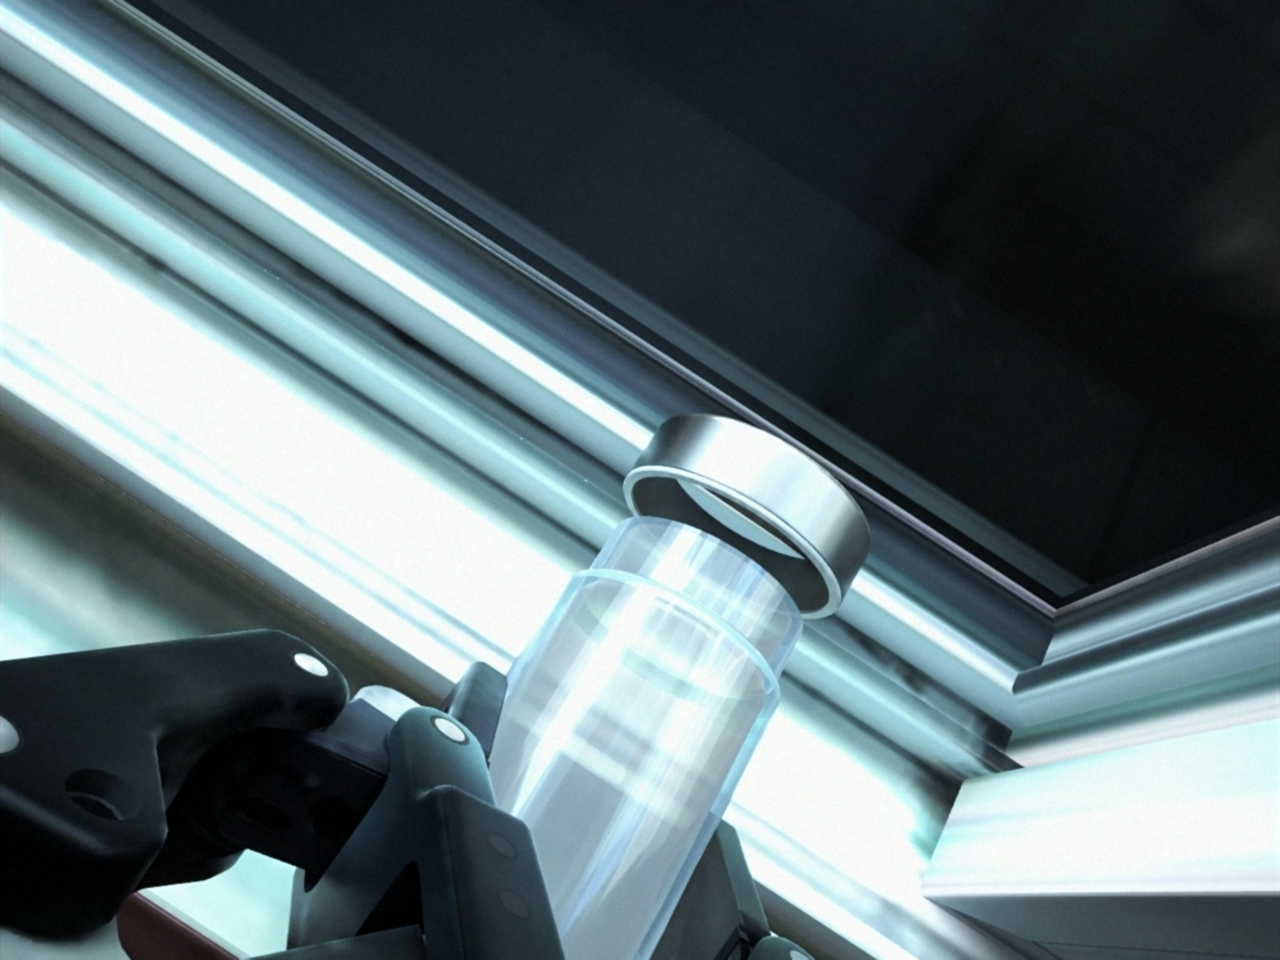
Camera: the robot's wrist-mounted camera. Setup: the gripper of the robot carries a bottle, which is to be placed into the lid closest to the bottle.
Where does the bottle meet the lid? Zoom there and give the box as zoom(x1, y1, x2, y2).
zoom(450, 390, 1020, 960)
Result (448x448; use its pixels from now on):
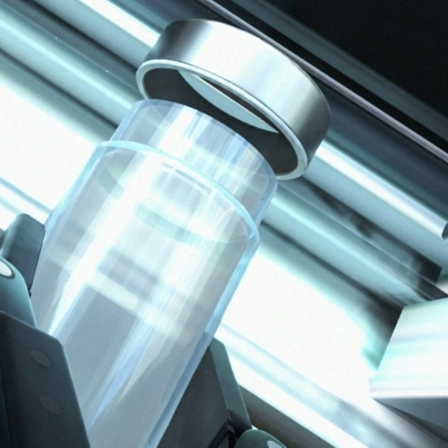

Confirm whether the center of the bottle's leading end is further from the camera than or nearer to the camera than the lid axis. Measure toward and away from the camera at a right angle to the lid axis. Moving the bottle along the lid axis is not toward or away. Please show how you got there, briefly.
Leading end at (201, 151), lid at (218, 123)
Gap along the axis ≈ 6.2 mm
Pushed straight in, it lands at (214, 130)
Its miss has a component of 7.7 px further from the camera
Scale that way ≈ 1.52 px/mm
Offset = 7.7 / 1.52 = 5.1 mm
So: Further

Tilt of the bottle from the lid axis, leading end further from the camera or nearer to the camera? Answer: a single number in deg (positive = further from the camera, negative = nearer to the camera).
5

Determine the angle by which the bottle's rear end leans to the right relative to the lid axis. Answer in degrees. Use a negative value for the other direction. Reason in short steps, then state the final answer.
Leading end at (201, 151)
50 mm back along its center line: (89, 346)
If it were straight, that would be at (83, 345)
The difference has a component of 6.0 px to the right
At about 4.86 px/mm, that's 6.0 / 4.86 = 1.2 mm
Its rear end leans asin(1.2 / 50) = 1° that way, so its leading end points to the left
So: 1
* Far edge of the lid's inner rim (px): (203, 148)
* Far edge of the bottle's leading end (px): (185, 177)
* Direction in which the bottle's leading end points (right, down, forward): [0.48, -0.76, 0.44]
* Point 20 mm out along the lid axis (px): (173, 196)
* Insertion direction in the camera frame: [0.52, -0.78, 0.36]
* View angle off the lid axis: 69°
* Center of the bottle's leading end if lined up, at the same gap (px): (204, 145)
